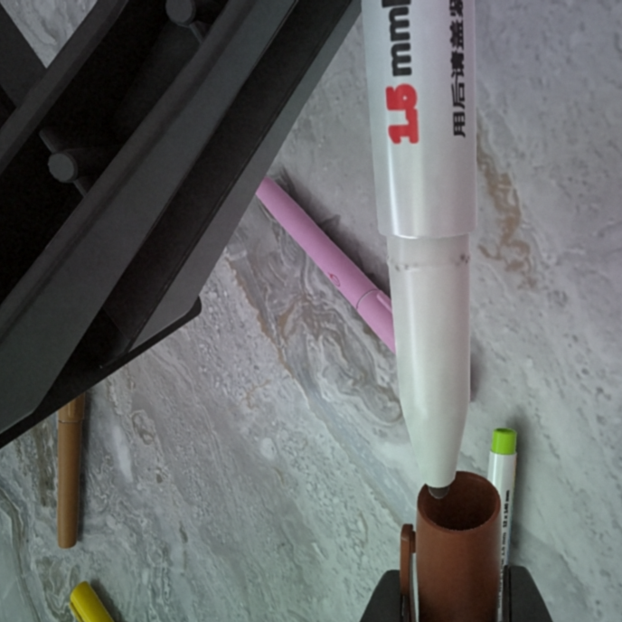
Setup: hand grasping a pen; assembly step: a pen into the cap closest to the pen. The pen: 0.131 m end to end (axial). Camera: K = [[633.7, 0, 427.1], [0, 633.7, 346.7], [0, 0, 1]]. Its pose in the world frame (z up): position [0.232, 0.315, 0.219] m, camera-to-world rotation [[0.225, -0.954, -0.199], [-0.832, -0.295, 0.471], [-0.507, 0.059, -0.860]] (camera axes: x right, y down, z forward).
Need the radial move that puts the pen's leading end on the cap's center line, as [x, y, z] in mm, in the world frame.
[2.0, 0.1, -4.1]

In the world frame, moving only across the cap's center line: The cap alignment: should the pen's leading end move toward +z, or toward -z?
-z

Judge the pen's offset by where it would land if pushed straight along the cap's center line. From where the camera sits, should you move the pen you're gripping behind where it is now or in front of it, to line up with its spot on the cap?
Behind

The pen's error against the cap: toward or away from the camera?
Toward

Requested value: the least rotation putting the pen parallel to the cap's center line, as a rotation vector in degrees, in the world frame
[4, -11, -8]

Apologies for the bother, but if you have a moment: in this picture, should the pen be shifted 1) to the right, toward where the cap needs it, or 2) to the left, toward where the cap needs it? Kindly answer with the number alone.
1

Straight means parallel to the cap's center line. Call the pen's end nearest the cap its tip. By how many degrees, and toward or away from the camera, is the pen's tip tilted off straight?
14 degrees, toward the camera.

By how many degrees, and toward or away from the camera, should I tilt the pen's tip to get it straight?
14 degrees, away from the camera.

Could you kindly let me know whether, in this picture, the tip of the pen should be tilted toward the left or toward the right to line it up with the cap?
The tip should be tilted toward the left.

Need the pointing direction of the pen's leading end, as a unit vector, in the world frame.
[-0.95, -0.15, -0.26]

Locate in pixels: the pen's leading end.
(439, 496)

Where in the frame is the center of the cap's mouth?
(458, 500)

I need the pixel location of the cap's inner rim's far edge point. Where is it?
(458, 473)

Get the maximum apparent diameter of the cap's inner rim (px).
73

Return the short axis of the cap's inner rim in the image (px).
56

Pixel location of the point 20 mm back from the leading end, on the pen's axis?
(432, 337)

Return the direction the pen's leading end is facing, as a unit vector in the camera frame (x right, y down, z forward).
[0.05, 0.94, 0.34]

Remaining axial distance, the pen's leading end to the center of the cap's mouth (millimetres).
5 mm

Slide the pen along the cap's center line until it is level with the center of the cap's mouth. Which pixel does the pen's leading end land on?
(439, 524)

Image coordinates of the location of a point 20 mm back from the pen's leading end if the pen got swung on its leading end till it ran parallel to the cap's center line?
(436, 358)
